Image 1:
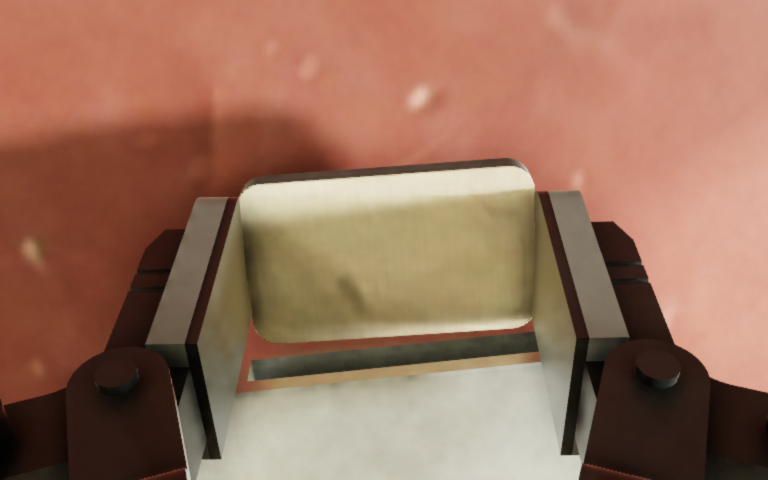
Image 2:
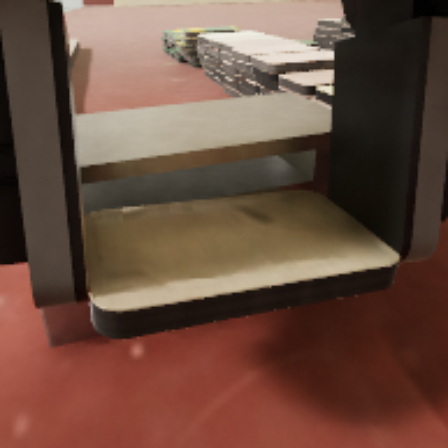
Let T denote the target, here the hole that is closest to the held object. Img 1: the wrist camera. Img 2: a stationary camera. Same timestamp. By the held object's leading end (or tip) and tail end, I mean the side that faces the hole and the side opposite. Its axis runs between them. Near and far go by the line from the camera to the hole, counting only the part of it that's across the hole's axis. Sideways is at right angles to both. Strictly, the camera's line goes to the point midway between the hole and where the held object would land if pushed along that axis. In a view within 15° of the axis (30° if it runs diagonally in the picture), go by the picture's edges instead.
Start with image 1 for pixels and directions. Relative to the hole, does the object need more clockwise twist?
No.
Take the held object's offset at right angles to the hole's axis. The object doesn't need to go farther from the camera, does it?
No, it doesn't.
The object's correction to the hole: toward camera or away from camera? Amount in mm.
Toward camera, 4.7 mm.
